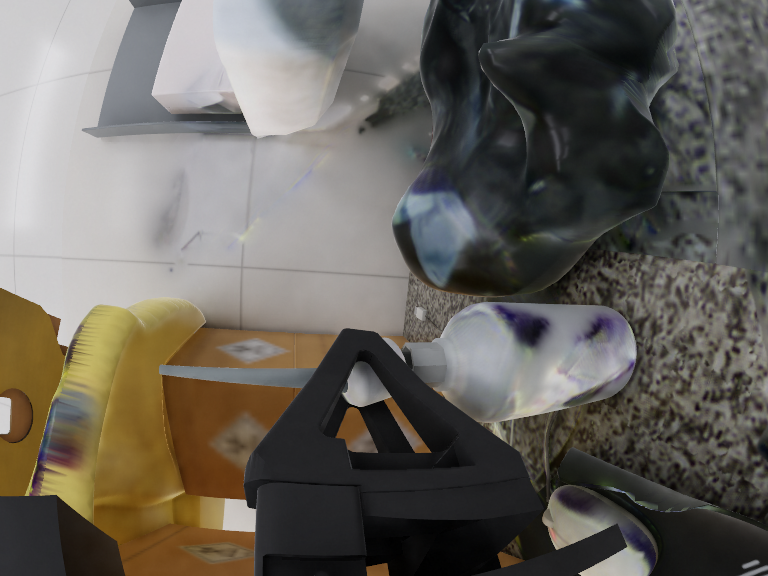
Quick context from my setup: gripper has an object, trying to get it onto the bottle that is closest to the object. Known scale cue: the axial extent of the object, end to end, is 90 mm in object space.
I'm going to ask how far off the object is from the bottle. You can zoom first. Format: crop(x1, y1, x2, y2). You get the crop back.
crop(220, 200, 490, 470)
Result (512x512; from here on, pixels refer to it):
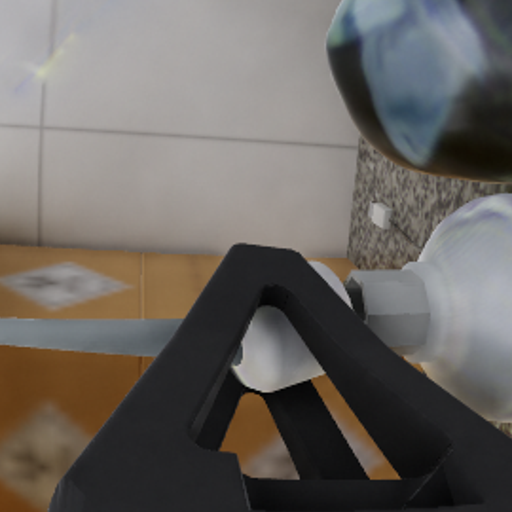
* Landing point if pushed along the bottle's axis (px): (352, 315)
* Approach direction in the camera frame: [0.96, 0.05, 0.26]
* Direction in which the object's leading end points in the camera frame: [0.82, -0.11, 0.57]
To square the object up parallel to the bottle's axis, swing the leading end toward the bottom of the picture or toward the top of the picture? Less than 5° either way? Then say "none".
Down
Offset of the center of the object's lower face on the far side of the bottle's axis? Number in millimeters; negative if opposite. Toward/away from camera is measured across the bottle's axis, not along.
-0.2
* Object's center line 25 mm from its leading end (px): (221, 343)
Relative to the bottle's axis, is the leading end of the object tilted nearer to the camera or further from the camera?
Further
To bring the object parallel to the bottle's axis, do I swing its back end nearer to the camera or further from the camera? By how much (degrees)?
Further, 17°
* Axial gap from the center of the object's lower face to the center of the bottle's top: 7.4 mm
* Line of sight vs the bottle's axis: 71°
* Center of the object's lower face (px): (321, 315)
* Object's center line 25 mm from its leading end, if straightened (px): (208, 315)
